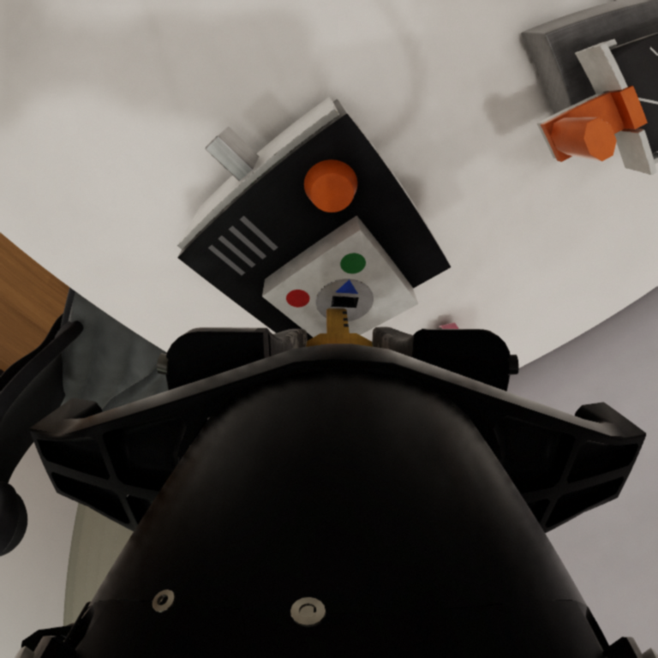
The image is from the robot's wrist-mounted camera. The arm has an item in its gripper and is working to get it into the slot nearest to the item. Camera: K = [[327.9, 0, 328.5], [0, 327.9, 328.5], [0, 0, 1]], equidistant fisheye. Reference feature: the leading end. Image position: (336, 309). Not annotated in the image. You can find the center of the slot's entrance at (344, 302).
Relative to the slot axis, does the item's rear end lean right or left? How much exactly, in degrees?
1° left
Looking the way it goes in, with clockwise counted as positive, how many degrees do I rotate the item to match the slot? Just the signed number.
+6
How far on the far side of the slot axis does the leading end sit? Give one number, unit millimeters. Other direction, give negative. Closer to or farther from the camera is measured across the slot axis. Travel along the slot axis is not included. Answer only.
-0.7
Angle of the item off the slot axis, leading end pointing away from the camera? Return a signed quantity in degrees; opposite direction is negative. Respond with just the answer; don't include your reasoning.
13
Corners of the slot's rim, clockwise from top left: (333, 296), (357, 298), (355, 306), (332, 305)
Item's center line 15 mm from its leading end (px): (337, 326)
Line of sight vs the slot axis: 42°
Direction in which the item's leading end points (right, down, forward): [-0.02, -0.56, 0.83]
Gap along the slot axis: 5.7 mm
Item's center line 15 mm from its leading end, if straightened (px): (338, 331)
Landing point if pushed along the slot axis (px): (335, 302)
